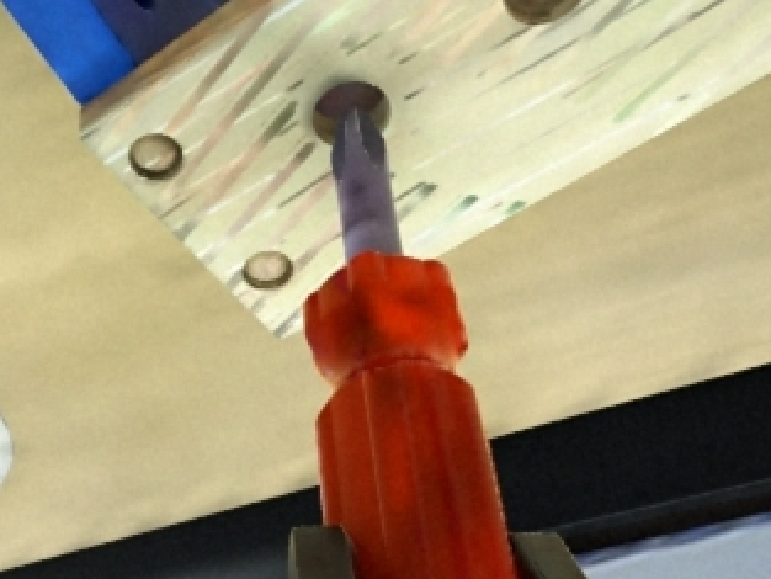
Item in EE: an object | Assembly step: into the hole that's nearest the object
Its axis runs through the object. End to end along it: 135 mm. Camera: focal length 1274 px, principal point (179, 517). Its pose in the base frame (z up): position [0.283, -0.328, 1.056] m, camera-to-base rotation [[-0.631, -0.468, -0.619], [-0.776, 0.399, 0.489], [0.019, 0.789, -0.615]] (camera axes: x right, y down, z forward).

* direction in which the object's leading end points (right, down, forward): [0.01, -0.76, 0.65]
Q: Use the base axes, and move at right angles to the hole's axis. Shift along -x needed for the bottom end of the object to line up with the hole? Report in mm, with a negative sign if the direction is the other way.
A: 3
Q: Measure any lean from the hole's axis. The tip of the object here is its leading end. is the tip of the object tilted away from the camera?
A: yes
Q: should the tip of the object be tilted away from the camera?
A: no
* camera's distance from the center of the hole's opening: 25.6 cm
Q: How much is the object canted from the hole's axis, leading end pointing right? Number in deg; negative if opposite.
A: 1
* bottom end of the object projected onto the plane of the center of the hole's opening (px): (350, 100)
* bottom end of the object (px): (353, 116)
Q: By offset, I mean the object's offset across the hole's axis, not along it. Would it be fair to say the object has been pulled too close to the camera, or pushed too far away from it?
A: pulled
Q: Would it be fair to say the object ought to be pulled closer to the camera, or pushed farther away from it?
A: pushed
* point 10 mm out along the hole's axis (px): (357, 148)
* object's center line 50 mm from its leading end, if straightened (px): (384, 300)
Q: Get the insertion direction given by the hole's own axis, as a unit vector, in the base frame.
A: [0.00, 0.00, -1.00]
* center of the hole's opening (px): (351, 116)
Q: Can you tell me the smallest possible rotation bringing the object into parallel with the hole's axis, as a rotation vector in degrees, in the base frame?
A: [0, -3, 0]
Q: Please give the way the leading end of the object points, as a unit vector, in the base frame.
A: [-0.05, 0.01, -1.00]
